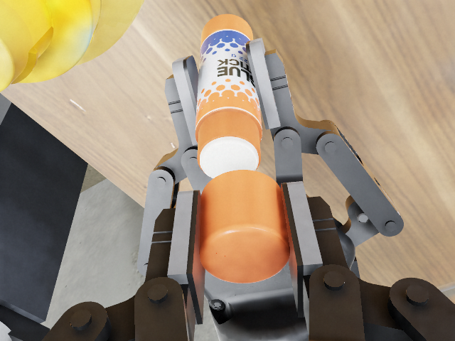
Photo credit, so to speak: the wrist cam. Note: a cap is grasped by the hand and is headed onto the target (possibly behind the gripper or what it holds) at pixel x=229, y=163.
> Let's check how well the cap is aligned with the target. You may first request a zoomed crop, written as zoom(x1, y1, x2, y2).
zoom(90, 50, 320, 280)
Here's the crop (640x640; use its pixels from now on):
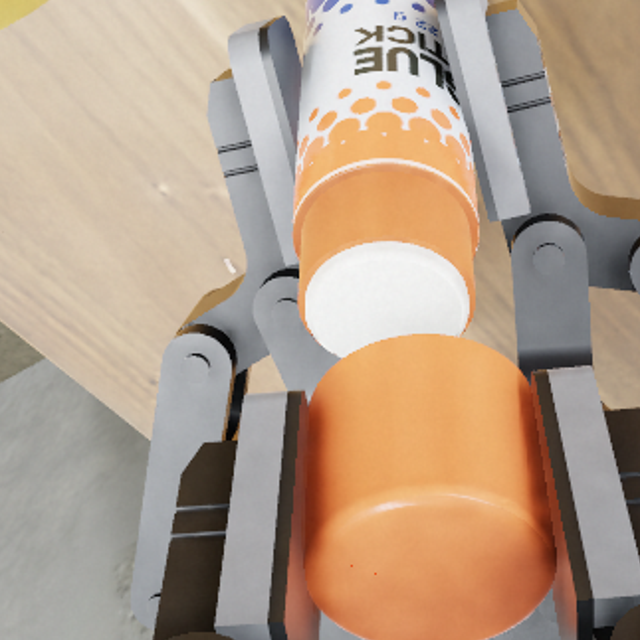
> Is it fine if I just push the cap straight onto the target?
No. Tilt the cap's rear end 3° further from the camera, pivoting on its leading end. Shift the cap 3.8 mm to the left and 7.9 mm further from the camera. Then slide it straight on.
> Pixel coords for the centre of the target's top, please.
(388, 316)
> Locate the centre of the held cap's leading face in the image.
(421, 417)
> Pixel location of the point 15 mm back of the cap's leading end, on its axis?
(427, 512)
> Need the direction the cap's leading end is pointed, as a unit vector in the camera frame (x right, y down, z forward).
[-0.02, -0.66, 0.75]
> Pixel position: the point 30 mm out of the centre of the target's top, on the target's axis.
(393, 485)
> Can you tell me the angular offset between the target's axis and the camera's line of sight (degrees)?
44
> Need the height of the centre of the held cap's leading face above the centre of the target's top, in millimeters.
26.1
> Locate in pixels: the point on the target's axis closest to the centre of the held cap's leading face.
(392, 461)
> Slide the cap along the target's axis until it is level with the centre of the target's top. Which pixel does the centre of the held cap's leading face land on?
(414, 272)
